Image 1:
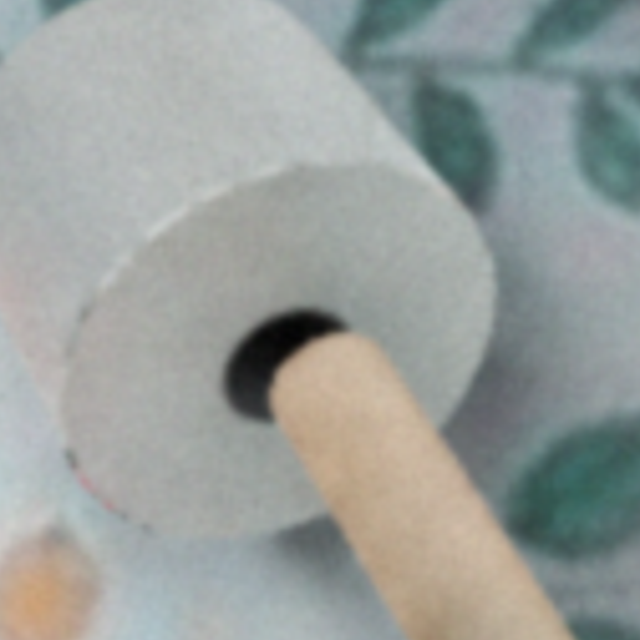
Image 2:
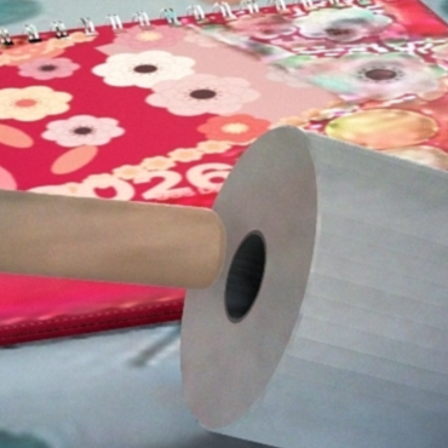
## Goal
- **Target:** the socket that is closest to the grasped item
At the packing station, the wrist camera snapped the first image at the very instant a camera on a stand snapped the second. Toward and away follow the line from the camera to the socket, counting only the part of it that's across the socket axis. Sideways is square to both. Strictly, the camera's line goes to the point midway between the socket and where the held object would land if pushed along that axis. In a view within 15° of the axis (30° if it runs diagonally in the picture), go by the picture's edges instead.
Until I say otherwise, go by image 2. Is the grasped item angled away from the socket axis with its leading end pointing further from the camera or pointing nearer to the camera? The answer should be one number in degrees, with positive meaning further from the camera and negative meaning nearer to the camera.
-8.1
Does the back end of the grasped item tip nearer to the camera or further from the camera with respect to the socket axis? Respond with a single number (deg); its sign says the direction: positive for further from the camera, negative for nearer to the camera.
8.1
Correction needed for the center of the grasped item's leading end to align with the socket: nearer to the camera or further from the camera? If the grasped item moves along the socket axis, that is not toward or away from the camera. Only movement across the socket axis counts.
further
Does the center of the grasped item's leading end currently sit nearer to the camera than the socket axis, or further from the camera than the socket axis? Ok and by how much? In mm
nearer, 6.1 mm
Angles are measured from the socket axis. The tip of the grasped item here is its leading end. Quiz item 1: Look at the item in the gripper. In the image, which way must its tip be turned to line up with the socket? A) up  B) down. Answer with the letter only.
B
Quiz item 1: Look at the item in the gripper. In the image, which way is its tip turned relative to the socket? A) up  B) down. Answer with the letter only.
A
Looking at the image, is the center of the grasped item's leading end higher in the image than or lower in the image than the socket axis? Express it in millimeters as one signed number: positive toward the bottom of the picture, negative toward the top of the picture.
-3.7
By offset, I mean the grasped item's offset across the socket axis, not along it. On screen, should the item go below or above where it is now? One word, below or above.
below
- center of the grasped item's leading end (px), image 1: (313, 359)
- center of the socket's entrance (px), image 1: (288, 366)
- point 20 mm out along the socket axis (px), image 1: (352, 464)
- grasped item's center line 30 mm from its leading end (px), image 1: (432, 548)
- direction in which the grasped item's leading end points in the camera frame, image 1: [-0.47, -0.74, 0.48]
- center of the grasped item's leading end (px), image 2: (224, 250)
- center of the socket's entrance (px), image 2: (245, 276)
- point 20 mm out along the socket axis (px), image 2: (149, 251)
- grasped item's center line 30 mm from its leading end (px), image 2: (66, 236)
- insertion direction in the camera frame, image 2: [0.91, 0.24, 0.34]
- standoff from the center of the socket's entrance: 7.9 mm
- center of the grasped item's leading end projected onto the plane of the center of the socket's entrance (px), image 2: (261, 260)
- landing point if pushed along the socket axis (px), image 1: (288, 322)
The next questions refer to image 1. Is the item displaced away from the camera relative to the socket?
No
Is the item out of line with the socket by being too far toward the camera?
Yes
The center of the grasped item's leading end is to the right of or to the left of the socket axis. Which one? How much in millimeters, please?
right, 3.1 mm
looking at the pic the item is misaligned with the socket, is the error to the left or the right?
to the right
